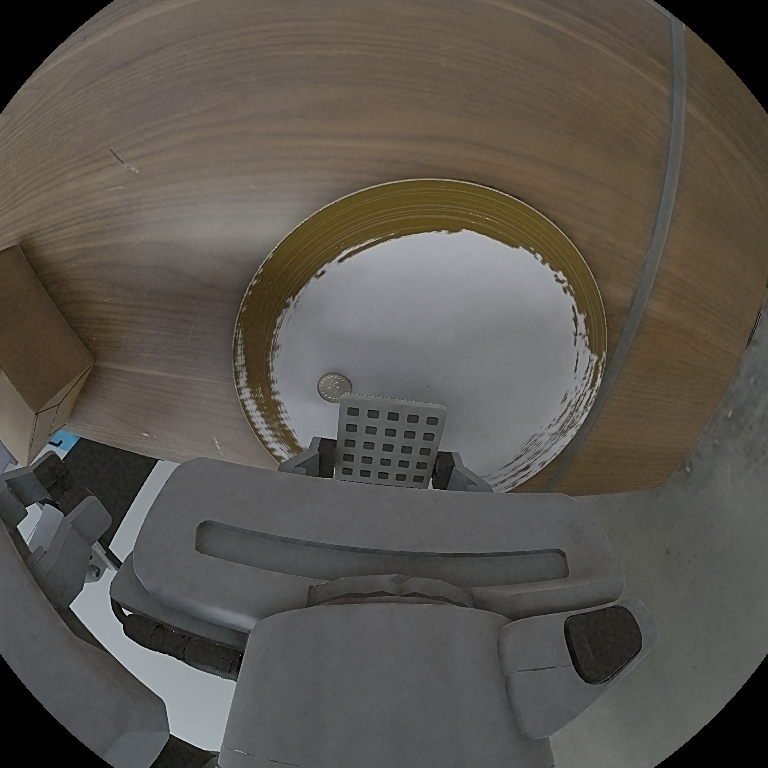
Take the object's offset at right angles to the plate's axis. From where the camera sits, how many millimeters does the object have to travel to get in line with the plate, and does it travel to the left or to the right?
32.1 mm, to the right

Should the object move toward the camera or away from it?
toward

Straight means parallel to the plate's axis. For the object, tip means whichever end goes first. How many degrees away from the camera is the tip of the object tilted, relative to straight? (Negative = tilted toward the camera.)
10°

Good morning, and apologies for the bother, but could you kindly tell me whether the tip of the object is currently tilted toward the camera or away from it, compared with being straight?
Away

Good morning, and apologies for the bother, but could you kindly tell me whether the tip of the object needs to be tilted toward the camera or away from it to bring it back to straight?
Toward
